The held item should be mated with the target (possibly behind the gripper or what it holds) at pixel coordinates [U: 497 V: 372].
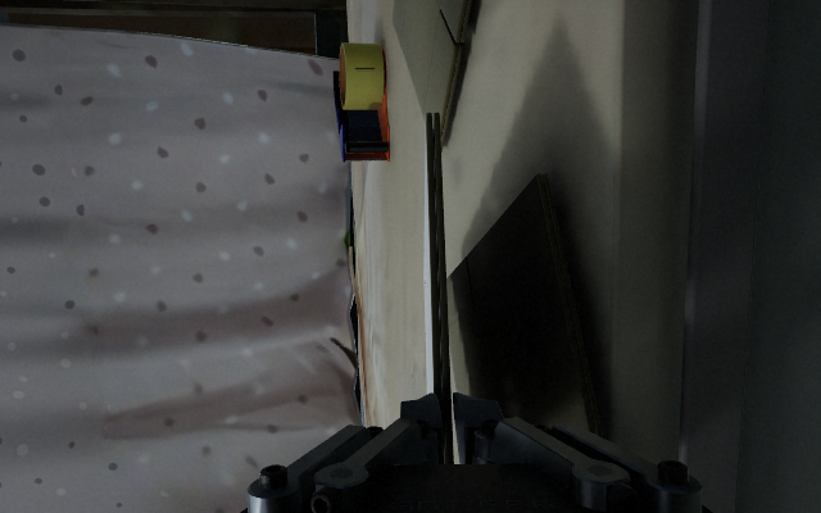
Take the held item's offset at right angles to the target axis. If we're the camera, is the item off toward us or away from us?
toward us
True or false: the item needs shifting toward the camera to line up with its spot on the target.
False
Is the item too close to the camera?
Yes.
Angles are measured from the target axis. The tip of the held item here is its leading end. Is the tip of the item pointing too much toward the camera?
Yes
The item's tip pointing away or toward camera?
toward
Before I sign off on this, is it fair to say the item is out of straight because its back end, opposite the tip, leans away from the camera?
Yes
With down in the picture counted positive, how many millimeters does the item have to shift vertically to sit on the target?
15 mm
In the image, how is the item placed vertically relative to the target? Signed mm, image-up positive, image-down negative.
+15 mm
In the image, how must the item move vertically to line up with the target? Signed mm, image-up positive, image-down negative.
-15 mm
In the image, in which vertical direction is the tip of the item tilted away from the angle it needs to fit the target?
Down
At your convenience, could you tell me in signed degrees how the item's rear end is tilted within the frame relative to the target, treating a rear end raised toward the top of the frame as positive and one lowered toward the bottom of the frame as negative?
+5°
